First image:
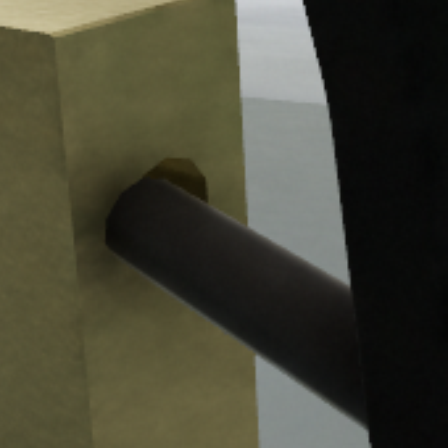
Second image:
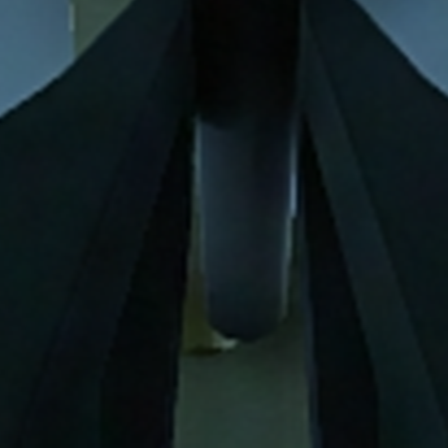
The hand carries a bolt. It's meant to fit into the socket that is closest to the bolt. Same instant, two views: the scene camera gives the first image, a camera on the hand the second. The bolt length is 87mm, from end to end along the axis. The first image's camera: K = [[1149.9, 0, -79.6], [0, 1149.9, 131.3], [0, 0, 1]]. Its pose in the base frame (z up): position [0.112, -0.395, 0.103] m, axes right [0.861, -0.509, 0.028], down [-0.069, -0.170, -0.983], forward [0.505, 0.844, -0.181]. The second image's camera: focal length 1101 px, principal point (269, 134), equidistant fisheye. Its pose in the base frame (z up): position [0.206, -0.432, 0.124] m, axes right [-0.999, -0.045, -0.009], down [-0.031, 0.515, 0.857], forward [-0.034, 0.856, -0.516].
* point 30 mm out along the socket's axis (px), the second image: (193, 213)
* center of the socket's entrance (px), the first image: (170, 207)
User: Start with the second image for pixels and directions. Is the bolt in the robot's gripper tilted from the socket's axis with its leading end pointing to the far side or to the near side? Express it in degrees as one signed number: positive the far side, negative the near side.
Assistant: -12
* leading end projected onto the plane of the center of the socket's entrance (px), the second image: (244, 312)
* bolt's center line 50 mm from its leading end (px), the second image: (245, 30)
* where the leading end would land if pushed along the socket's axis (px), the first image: (132, 216)
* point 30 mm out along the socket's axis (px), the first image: (375, 273)
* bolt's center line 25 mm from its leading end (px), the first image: (301, 320)
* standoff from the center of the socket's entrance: 1 mm
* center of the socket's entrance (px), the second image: (199, 313)
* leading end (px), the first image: (140, 218)
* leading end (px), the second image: (244, 308)
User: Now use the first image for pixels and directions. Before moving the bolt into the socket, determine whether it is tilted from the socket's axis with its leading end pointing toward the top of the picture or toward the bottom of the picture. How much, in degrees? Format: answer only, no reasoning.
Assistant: up, 10°
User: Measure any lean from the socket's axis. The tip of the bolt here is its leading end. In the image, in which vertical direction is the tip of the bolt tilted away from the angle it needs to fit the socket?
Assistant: Up
